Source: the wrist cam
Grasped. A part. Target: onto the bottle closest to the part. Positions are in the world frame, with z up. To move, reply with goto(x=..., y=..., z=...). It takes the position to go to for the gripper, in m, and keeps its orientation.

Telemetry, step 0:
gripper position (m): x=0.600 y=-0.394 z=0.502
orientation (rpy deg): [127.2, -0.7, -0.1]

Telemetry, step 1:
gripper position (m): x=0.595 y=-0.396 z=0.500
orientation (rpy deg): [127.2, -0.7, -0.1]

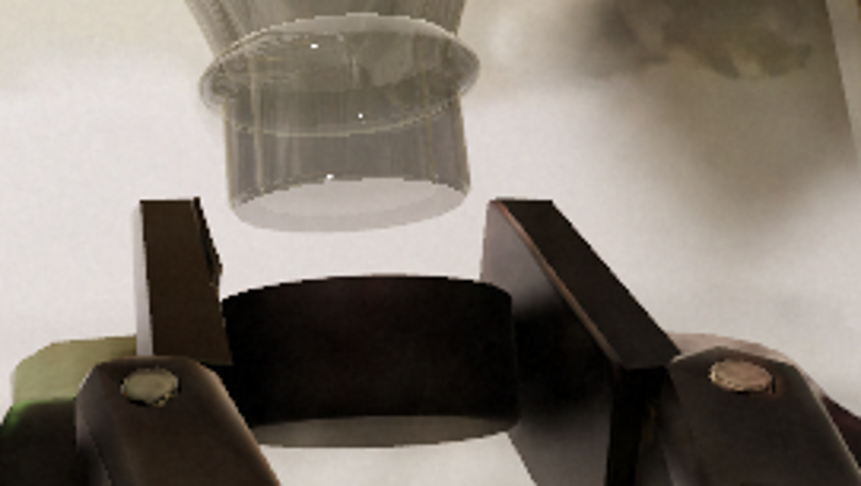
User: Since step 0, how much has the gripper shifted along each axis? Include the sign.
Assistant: x=-0.005 y=-0.002 z=-0.002
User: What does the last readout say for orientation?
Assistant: [127.2, -0.7, -0.1]
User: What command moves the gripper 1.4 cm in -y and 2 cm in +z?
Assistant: goto(x=0.595, y=-0.410, z=0.520)
